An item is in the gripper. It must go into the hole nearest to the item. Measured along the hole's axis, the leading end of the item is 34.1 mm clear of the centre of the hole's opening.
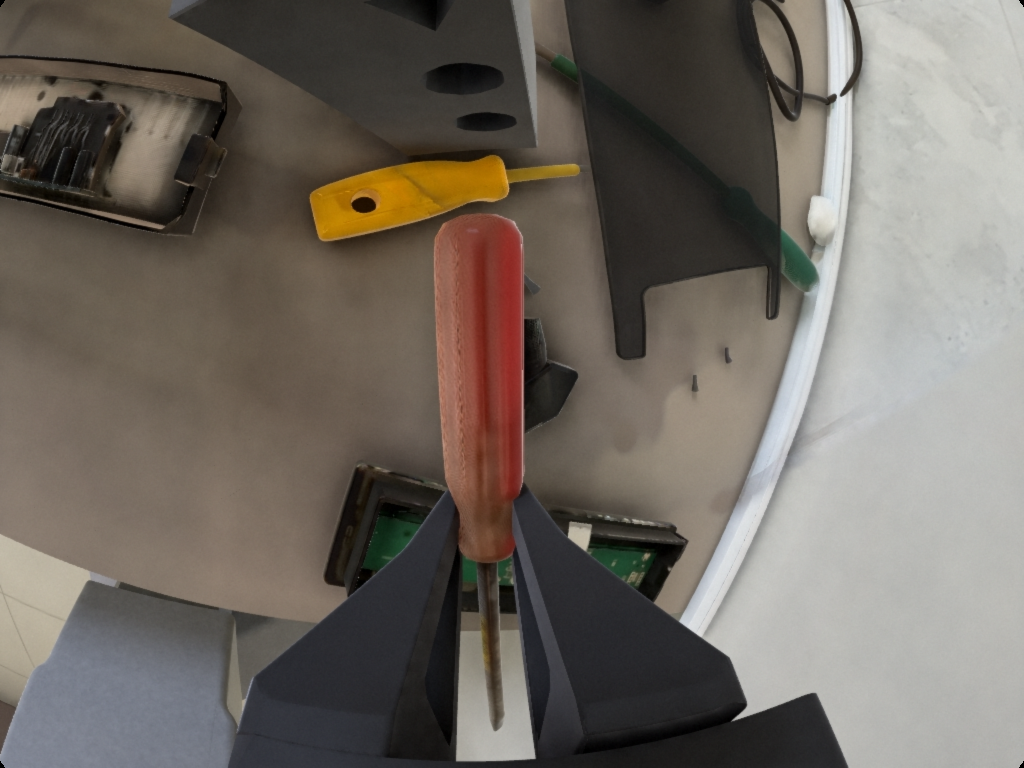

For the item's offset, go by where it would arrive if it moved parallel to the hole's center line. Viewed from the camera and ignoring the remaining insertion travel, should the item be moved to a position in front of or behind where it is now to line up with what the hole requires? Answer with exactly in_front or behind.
behind
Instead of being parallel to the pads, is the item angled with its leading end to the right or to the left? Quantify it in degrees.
0°
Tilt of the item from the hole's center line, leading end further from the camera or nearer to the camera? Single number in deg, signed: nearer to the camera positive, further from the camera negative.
0
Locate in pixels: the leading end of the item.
(478, 213)
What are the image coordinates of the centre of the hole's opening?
(462, 80)
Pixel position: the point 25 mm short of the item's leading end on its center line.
(481, 335)
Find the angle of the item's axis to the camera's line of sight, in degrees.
84
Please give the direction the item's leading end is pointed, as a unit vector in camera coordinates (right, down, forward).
[-0.01, -0.96, -0.28]
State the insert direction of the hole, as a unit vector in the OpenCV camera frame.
[-0.01, -0.96, -0.27]
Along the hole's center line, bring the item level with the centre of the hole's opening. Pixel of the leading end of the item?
(478, 60)
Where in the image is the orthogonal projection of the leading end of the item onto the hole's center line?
(462, 219)
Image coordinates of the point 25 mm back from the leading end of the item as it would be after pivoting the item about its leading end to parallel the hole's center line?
(481, 335)
